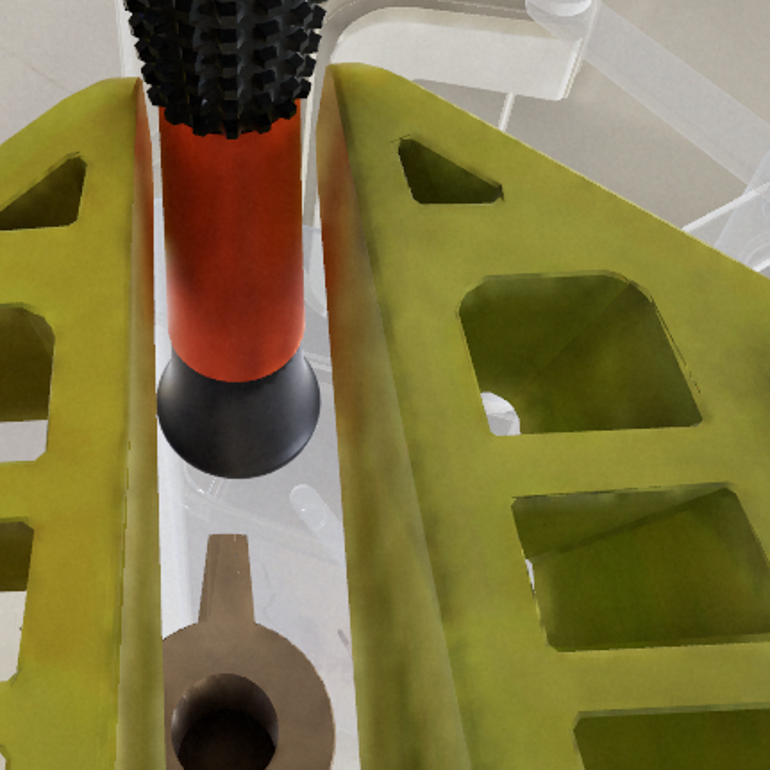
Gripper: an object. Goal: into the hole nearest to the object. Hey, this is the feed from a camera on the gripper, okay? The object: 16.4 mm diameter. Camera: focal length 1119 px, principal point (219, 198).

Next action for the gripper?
Swing the object's back end 3.1° up in the image, pivoting on its leading end. Move the object 4.1 mm left and 1.8 mm up in the image. Then guide it straight in.
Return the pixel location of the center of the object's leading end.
(238, 406)
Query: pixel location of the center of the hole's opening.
(224, 729)
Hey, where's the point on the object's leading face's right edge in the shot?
(320, 405)
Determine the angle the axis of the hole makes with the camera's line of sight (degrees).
14.6
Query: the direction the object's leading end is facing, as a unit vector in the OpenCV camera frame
[0.03, 0.60, 0.80]
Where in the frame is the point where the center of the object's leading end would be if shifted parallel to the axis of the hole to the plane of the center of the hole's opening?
(246, 739)
